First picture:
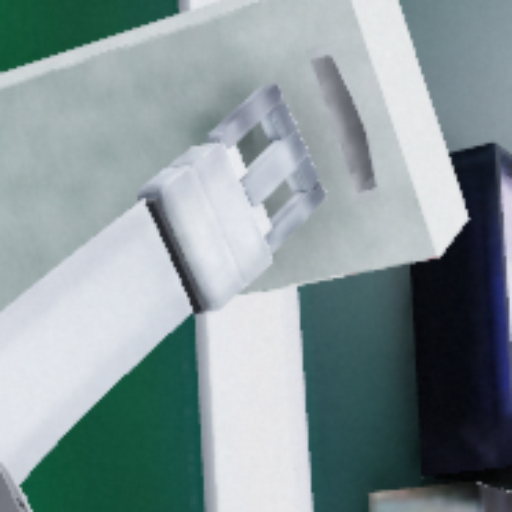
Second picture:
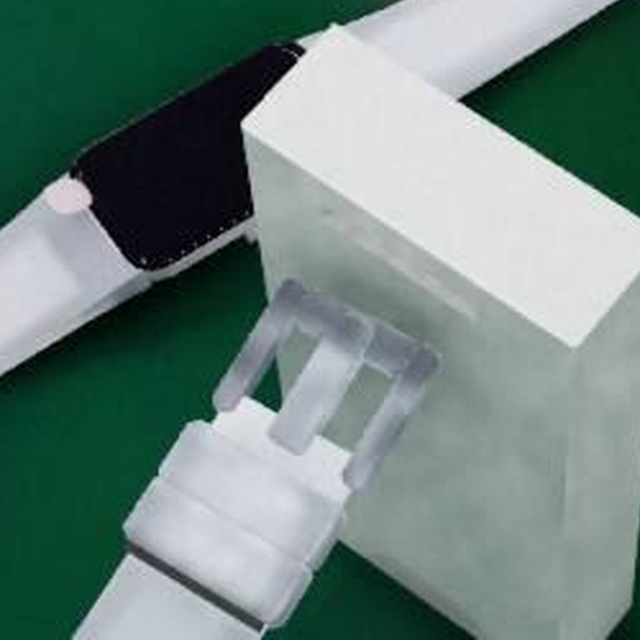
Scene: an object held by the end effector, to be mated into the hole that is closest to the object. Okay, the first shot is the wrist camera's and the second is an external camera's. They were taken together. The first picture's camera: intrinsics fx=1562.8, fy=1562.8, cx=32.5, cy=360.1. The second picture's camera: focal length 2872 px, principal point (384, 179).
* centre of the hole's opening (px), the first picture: (347, 123)
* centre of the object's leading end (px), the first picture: (300, 140)
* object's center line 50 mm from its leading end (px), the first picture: (111, 301)
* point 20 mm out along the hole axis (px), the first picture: (301, 168)
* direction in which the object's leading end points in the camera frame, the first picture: [0.61, -0.52, 0.60]
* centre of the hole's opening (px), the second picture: (396, 259)
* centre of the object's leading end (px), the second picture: (369, 312)
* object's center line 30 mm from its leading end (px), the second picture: (220, 537)
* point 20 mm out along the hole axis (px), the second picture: (282, 389)
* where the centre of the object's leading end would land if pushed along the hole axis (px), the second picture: (394, 283)
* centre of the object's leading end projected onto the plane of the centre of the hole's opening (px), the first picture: (311, 130)
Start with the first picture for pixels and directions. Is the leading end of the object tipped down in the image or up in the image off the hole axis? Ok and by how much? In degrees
up, 9°
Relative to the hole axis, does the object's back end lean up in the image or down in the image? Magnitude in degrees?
down, 9°
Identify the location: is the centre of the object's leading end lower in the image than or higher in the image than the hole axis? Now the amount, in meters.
lower, 0.0022 m
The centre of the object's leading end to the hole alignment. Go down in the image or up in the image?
up
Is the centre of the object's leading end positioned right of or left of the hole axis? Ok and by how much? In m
left, 0.0056 m
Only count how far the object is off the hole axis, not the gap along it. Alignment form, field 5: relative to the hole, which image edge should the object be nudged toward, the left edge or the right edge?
Right edge
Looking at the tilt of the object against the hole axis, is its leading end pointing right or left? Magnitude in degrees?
right, 9°
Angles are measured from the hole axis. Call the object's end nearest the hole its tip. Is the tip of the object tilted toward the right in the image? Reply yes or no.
yes
